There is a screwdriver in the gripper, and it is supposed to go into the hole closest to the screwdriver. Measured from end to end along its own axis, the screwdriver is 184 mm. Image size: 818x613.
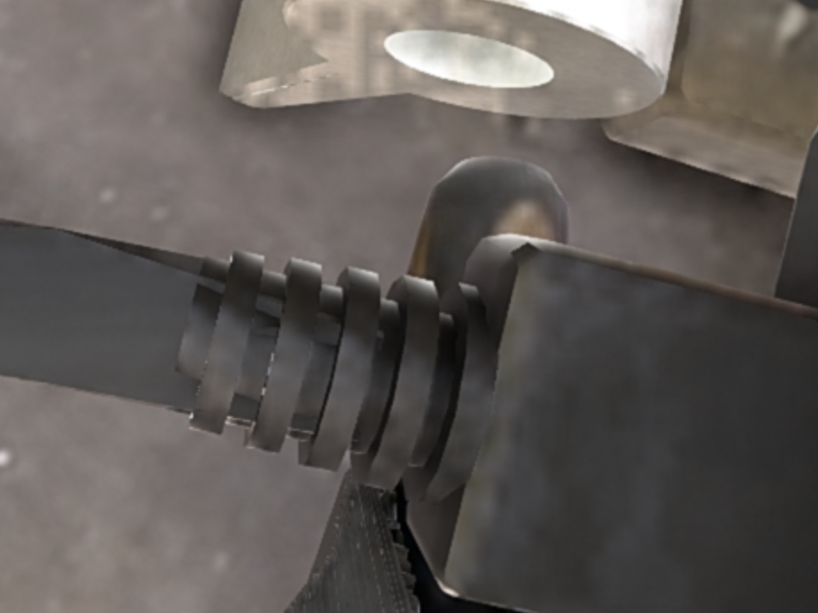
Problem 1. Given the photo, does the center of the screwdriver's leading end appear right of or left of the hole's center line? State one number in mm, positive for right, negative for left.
9
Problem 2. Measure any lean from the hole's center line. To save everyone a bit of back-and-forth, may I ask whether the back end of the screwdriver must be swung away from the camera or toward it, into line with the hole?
Away
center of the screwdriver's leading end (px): (504, 170)
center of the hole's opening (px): (467, 61)
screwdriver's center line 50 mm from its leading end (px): (449, 502)
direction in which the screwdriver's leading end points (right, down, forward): [0.21, -0.90, 0.39]
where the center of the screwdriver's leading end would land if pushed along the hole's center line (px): (524, 79)
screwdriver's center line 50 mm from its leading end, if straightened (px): (434, 499)
